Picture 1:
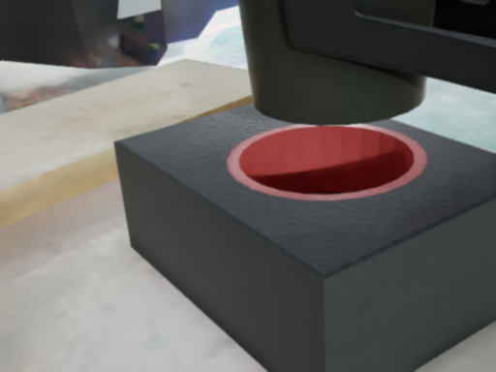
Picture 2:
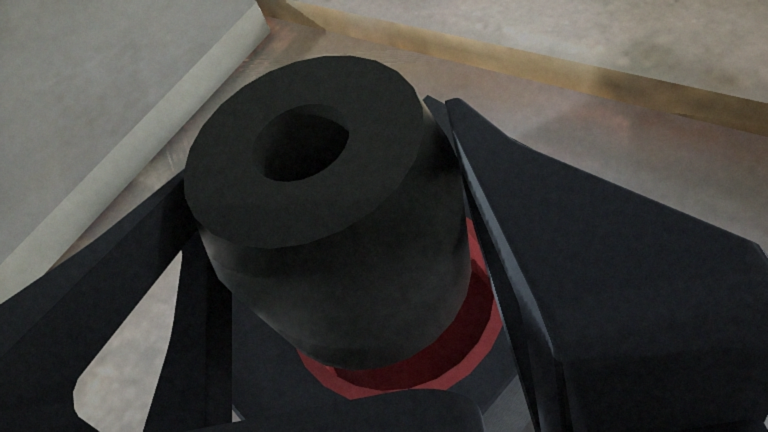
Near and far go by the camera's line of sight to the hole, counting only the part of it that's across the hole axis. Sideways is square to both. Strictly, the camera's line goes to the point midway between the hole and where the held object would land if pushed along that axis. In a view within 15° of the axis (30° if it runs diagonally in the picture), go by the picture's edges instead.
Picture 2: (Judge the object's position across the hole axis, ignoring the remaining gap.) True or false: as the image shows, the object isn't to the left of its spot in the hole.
False

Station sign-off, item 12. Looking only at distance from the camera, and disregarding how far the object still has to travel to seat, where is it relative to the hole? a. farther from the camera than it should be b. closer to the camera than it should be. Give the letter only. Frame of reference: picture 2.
b

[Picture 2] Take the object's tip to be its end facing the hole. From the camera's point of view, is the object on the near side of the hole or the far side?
The near side.

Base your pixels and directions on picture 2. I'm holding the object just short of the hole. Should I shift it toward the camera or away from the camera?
I should shift it away from the camera.
